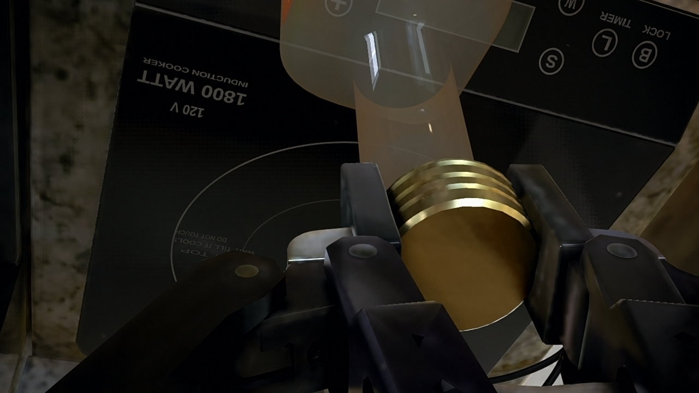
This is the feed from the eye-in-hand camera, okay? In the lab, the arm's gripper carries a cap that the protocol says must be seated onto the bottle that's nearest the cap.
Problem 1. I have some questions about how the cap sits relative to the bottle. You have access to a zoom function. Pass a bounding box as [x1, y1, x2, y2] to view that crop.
[320, 40, 620, 340]
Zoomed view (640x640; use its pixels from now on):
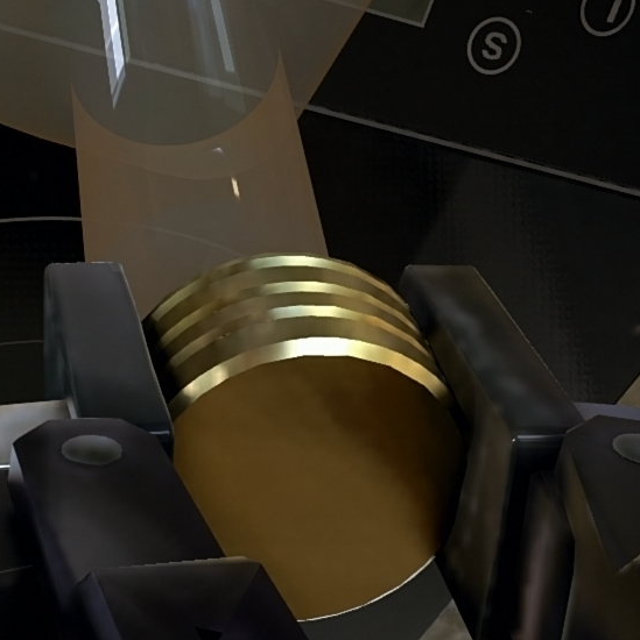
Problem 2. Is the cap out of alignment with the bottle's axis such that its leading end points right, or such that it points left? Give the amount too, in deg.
left, 4°
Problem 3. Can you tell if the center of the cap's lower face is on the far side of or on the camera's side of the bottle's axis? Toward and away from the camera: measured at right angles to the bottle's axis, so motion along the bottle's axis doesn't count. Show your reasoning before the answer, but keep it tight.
Leading end at (271, 392), bottle at (213, 319)
Gap along the axis ≈ 9.1 mm
Pushed straight on, it lands at (259, 326)
Its miss has a component of 14.0 px away from the camera
Scale that way ≈ 7.04 px/mm
Offset = 14.0 / 7.04 = 2.0 mm
Answer: far side
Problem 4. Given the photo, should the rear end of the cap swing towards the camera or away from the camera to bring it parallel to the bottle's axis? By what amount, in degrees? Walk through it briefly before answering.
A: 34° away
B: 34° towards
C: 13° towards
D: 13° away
Leading end at (271, 392)
10 mm back along its center line: (290, 451)
If it were straight, that would be at (285, 471)
The difference has a component of 16.2 px towards the camera
At about 7.02 px/mm, that's 16.2 / 7.02 = 2.3 mm
Its rear end leans asin(2.3 / 10) = 13° that way, so its leading end points away from the camera
Answer: D
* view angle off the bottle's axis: 45°
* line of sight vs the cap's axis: 35°
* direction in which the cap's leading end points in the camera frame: [-0.07, -0.51, 0.86]
